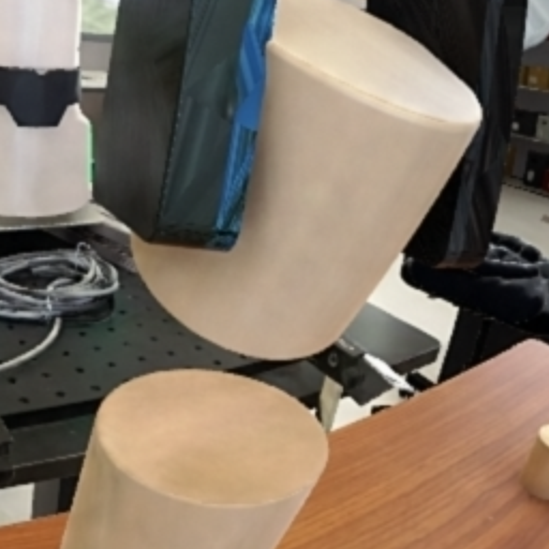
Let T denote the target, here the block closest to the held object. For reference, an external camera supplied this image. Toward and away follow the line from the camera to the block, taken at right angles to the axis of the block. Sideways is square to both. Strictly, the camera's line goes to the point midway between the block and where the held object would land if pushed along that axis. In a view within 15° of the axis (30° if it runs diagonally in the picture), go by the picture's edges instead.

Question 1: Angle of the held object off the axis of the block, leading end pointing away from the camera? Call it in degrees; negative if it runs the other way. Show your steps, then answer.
If it were straight, the held object would be seen about 71° from end-on
It's seen about 53° from end-on
Its top leans 71 - 53 = 18° nearer to the camera, so its leading end points further from the camera
Answer: +18
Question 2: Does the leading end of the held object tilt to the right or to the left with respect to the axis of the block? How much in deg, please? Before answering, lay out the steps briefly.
Leading end at (244, 266)
30 mm back along its center line: (357, 38)
If it were straight, that would be at (274, 6)
The difference has a component of 79.7 px to the right
At about 9.48 px/mm, that's 79.7 / 9.48 = 8.4 mm
Its top leans asin(8.4 / 30) = 16° that way, so its leading end points to the left
Answer: Left, 16 degrees
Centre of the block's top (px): (214, 425)
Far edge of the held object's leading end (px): (263, 204)
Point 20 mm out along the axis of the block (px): (242, 286)
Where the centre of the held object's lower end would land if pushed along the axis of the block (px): (213, 422)
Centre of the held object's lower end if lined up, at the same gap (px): (246, 268)
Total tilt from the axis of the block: 25 degrees
